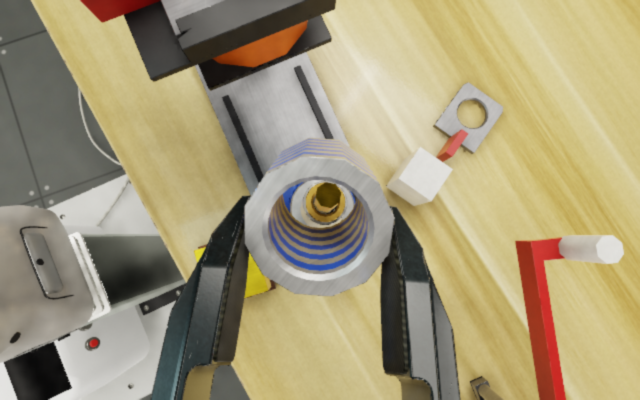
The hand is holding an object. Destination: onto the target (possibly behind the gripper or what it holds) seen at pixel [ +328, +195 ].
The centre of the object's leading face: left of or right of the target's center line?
Left
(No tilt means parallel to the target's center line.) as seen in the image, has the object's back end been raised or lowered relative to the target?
it's been lowered.
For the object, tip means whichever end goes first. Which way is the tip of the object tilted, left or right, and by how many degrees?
Right, 2 degrees
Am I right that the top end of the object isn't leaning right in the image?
Yes
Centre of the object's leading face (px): [319, 192]
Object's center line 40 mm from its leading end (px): [318, 226]
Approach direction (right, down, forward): [-0.03, 0.10, 0.99]
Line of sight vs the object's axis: 16°
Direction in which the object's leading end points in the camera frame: [0.01, -0.30, 0.96]
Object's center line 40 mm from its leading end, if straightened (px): [323, 176]
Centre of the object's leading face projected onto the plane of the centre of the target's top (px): [319, 194]
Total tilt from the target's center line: 23°
